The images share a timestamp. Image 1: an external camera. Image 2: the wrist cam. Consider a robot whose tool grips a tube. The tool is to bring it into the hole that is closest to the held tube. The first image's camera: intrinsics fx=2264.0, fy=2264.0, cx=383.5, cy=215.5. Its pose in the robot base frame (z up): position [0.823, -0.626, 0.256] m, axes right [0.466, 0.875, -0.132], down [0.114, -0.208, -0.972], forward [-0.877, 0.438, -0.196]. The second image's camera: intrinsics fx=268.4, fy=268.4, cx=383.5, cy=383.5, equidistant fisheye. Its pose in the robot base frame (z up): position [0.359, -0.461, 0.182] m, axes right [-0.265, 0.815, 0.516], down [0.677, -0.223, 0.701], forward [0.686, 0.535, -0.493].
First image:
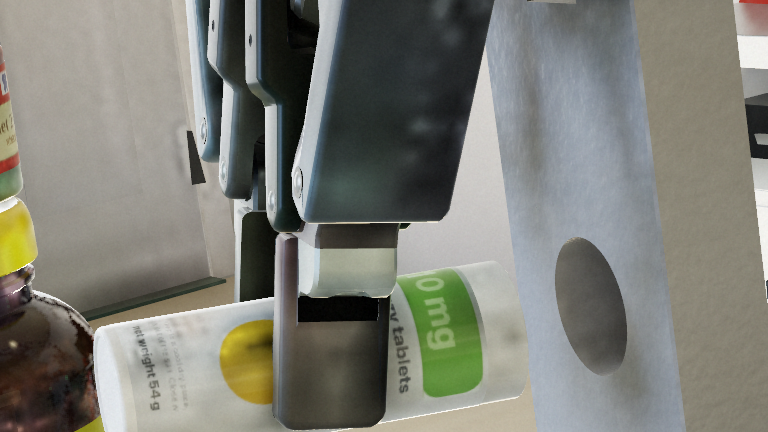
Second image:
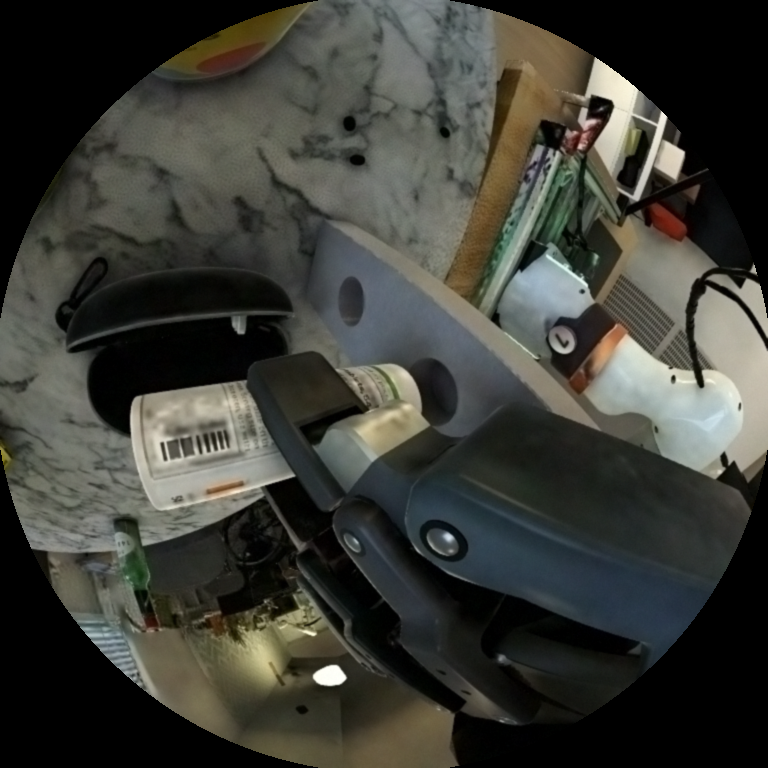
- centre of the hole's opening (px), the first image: (590, 306)
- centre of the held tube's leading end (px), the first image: (503, 329)
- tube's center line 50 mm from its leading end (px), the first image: (267, 370)
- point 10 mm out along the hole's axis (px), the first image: (547, 317)
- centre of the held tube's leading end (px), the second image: (392, 402)
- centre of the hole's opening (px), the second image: (429, 392)
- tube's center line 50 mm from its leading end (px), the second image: (259, 431)
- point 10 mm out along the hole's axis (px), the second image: (412, 397)
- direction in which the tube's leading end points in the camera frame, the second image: [0.74, -0.12, 0.67]
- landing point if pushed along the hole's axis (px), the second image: (429, 391)
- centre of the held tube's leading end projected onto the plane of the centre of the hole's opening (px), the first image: (589, 308)
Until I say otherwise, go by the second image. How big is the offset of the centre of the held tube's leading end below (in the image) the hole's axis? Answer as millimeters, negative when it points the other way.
-0.5
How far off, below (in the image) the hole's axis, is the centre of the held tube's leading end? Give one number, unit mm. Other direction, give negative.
-0.5
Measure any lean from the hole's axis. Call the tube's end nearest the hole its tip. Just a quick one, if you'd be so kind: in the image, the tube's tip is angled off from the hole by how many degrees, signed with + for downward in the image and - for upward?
+2°
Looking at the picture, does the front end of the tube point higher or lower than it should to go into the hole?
lower
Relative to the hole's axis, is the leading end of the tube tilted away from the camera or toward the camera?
away
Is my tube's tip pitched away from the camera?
Yes.
